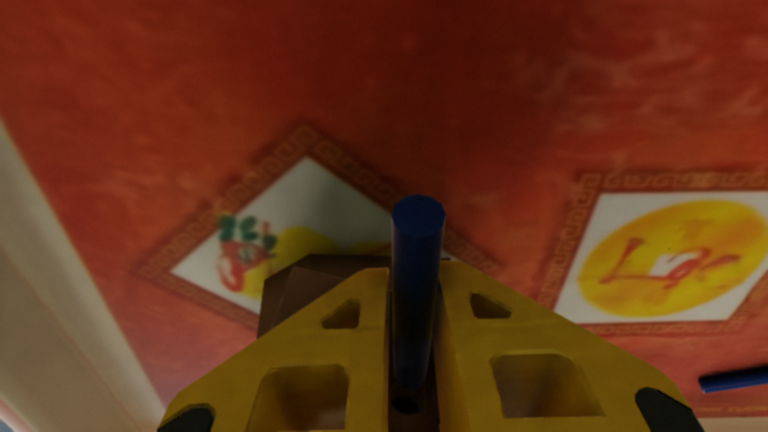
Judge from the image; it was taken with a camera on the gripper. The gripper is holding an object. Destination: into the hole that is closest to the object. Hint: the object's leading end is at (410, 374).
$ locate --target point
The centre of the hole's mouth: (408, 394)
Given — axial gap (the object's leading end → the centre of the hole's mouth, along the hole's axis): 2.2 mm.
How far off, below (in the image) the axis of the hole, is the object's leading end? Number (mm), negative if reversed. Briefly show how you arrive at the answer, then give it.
Leading end at (410, 374), hole at (408, 394)
Gap along the axis ≈ 2.2 mm
Pushed straight in, it lands at (409, 376)
Its miss has a component of 17.6 px toward the top of the picture
Scale that way ≈ 4.92 px/mm
Offset = 17.6 / 4.92 = 3.6 mm
Final answer: -3.6

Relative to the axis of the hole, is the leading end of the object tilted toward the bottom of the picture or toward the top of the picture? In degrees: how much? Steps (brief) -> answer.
Leading end at (410, 374)
50 mm back along its center line: (417, 234)
If it were straight, that would be at (437, 273)
The difference has a component of 39.9 px toward the top of the picture
At about 6.83 px/mm, that's 39.9 / 6.83 = 5.8 mm
Its back end leans asin(5.8 / 50) = 7° that way, so its leading end points toward the bottom of the picture
Final answer: 7° down
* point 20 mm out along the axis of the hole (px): (416, 368)
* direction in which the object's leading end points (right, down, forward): [0.02, 0.59, 0.80]
